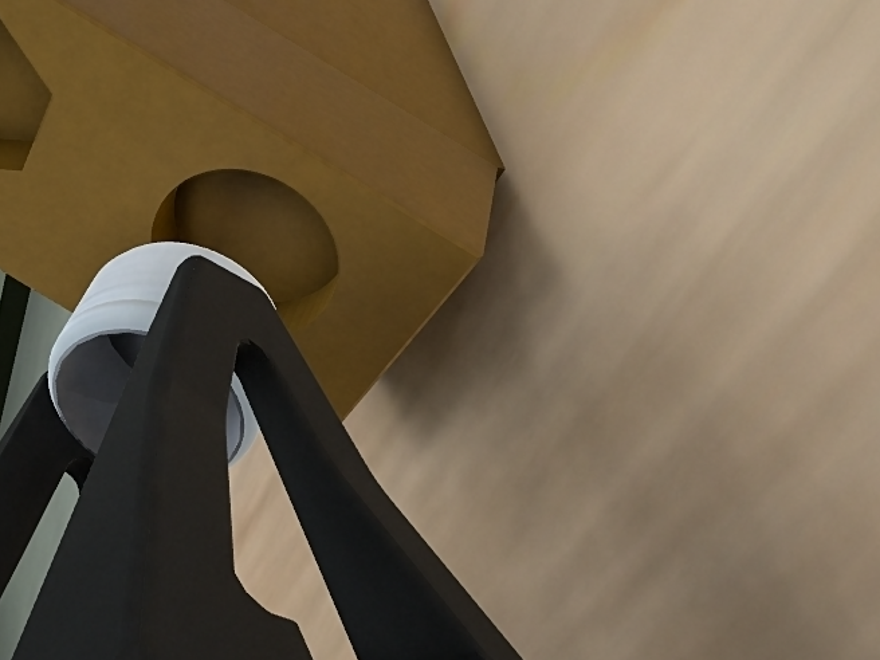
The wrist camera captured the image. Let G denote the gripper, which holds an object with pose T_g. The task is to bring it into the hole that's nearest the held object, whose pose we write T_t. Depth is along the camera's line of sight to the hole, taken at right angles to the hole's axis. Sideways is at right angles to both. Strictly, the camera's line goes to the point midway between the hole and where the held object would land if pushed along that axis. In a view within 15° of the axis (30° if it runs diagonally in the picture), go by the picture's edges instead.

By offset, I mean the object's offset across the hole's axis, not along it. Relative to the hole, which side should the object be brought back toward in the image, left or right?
Right

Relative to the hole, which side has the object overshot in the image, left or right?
Left

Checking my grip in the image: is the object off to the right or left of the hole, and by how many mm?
Left, 2.8 mm

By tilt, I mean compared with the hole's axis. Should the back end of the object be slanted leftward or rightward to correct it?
It should be slanted leftward.
